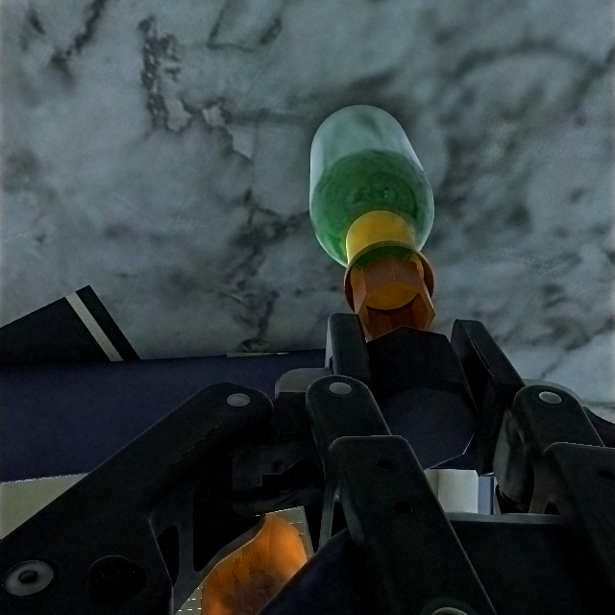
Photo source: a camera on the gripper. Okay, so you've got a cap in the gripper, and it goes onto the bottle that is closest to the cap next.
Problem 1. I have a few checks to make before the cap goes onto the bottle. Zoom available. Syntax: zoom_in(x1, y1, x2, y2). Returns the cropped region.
zoom_in(290, 200, 550, 460)
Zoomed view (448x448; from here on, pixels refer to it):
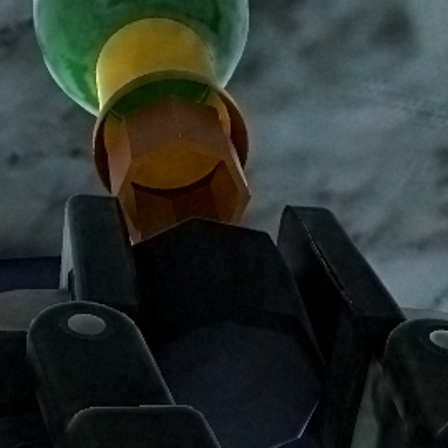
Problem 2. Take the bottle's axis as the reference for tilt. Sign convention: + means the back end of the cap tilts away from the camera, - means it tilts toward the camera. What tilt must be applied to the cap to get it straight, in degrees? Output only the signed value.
-4.2
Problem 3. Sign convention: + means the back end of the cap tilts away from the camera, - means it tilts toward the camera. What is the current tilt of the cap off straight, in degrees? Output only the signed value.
+4.2
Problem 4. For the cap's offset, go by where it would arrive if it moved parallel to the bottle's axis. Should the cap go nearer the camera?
No
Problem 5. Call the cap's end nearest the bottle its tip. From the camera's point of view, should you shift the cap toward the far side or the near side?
The far side
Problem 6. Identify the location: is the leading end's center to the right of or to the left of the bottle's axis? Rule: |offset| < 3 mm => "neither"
neither
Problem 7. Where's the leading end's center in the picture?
(198, 291)
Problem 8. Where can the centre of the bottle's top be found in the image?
(182, 200)
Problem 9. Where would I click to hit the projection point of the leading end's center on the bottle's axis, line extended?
(203, 296)
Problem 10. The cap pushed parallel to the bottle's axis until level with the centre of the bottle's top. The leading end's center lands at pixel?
(177, 196)
